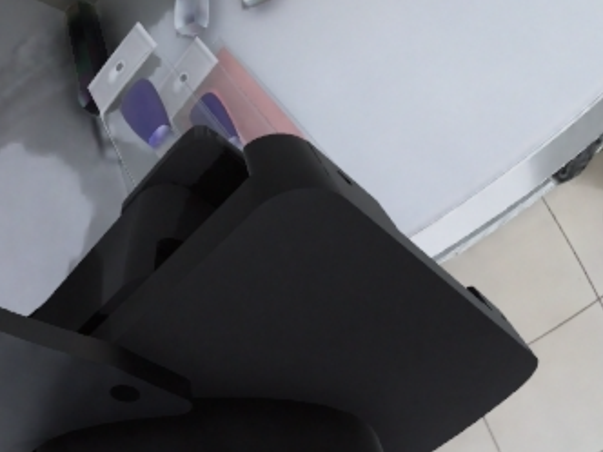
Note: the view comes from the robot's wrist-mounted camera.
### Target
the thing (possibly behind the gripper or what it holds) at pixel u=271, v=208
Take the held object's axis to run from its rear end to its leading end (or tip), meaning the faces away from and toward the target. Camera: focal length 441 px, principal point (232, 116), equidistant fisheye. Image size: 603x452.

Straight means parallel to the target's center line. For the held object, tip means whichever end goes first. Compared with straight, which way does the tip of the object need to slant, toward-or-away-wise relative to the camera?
Toward the camera
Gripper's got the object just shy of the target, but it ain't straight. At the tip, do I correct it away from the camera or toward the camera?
Toward
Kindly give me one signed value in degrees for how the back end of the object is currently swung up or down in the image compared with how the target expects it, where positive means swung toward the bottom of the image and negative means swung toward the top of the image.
-5.5°
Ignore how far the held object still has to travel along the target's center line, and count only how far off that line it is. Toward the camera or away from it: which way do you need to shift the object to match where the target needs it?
Toward
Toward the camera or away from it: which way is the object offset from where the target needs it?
Away
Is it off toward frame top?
Yes
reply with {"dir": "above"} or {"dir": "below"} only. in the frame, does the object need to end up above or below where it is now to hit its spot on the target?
{"dir": "below"}
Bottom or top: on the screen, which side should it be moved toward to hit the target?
bottom
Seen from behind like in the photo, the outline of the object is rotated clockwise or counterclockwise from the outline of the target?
counterclockwise
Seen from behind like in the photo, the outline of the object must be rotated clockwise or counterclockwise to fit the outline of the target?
clockwise
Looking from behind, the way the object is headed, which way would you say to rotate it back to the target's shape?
Clockwise.
